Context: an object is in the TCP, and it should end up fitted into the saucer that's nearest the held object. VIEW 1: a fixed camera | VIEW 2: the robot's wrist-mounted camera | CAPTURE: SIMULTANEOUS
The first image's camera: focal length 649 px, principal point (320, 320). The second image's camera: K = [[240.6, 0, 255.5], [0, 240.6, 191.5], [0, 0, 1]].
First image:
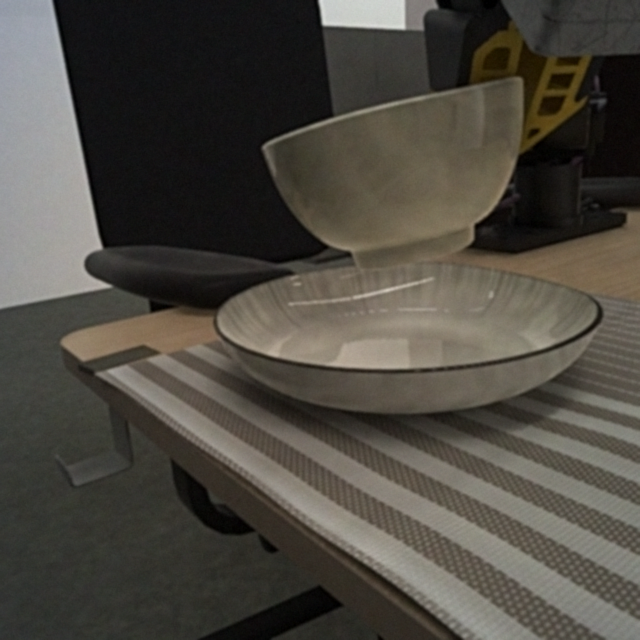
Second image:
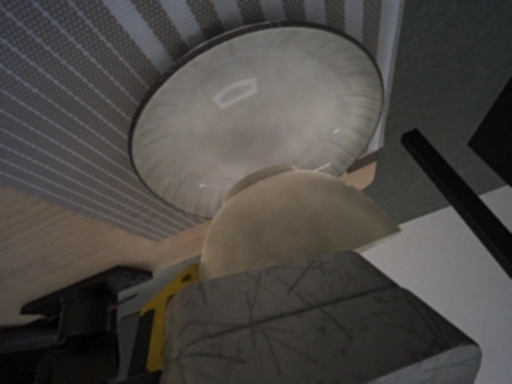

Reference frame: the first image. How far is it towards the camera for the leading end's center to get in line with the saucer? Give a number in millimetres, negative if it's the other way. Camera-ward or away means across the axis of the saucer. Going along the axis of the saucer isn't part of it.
+6.7
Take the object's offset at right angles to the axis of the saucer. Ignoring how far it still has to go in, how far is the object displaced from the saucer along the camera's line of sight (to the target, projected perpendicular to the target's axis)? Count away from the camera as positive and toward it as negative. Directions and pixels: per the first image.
+6.7 mm
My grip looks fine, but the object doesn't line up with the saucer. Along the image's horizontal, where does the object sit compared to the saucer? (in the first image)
To the right of it.
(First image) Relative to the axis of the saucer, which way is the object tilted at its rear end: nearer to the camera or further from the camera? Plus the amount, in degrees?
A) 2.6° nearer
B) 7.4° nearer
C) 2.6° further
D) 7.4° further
C
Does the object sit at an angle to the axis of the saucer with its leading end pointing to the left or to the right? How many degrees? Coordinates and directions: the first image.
right, 10.7°
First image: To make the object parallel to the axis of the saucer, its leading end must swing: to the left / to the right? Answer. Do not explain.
left
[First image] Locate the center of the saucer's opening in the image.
(400, 305)
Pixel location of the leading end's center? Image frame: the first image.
(414, 255)
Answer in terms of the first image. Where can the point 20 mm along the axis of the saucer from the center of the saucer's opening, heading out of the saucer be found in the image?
(399, 265)
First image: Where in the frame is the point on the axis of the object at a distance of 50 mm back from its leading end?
(392, 151)
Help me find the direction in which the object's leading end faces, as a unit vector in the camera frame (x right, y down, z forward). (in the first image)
[0.23, 0.95, 0.22]
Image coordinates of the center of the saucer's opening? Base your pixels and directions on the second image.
(264, 158)
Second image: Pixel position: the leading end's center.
(260, 187)
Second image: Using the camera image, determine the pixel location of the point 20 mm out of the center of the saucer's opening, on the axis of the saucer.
(271, 178)
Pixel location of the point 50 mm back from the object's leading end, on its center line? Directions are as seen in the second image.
(292, 253)
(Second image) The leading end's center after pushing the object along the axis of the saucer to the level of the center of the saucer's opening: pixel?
(252, 163)
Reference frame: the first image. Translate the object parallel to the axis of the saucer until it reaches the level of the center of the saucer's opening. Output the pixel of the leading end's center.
(414, 301)
